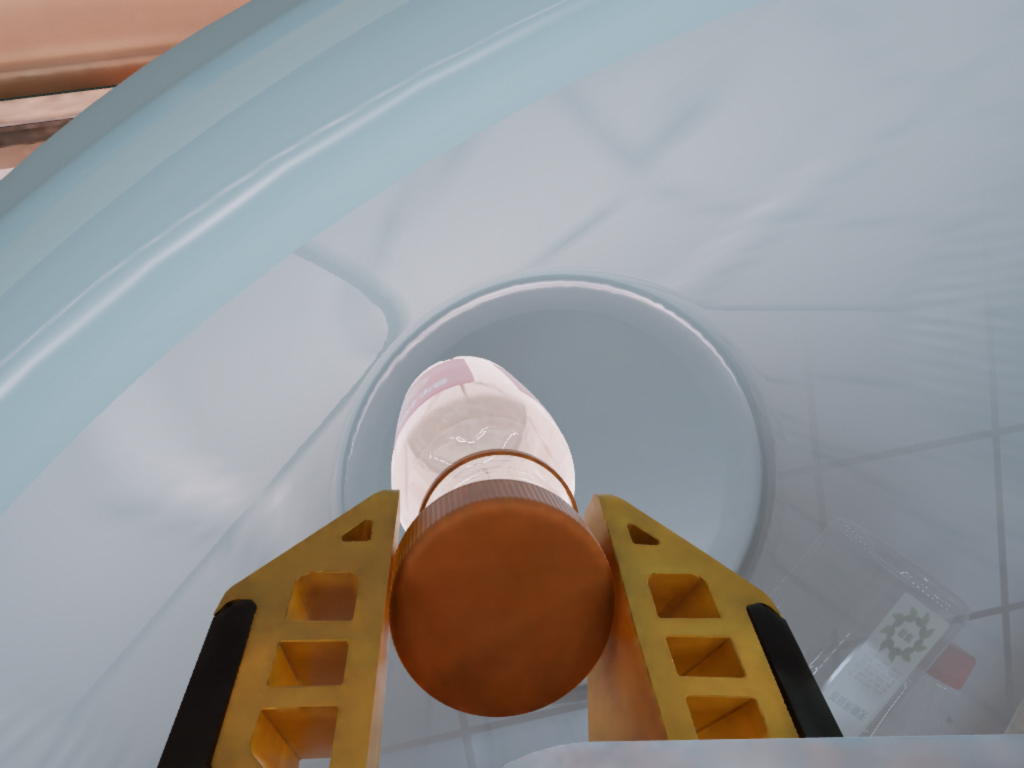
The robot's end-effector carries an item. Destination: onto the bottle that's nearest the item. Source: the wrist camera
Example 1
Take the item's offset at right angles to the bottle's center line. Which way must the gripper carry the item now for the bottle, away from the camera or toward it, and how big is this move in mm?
Away from the camera, 4.4 mm.
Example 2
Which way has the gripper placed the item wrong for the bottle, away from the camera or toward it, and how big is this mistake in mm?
Toward the camera, 4.4 mm.
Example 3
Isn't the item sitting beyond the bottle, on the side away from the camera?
No
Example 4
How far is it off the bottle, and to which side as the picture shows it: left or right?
3.3 mm to the left
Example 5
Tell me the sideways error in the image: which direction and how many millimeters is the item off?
Left, 3.3 mm
